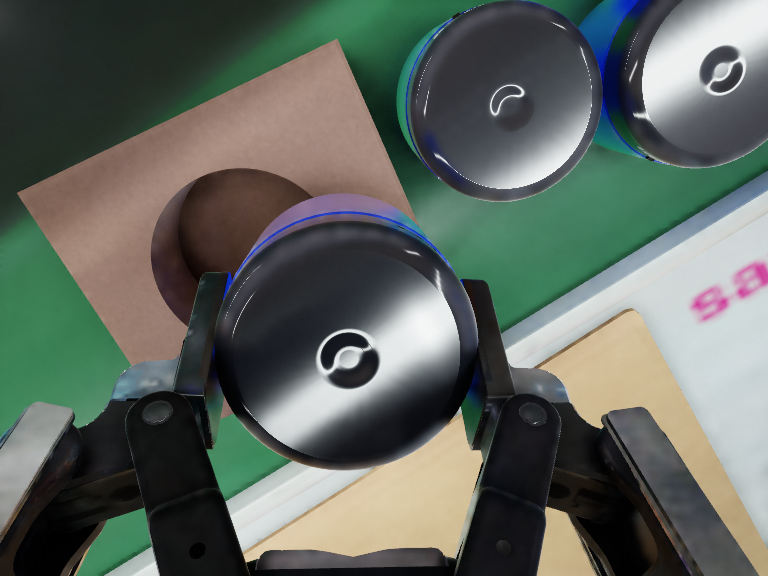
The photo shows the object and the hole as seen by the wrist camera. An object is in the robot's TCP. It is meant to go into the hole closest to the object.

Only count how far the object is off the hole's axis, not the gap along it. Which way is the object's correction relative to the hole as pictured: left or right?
Left
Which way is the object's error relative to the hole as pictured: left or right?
Right
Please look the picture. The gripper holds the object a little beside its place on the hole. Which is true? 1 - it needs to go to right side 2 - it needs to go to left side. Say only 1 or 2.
2
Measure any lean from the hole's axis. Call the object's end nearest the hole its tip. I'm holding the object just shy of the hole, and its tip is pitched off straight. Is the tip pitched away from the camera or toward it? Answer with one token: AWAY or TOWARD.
AWAY
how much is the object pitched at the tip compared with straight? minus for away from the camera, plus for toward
-4°
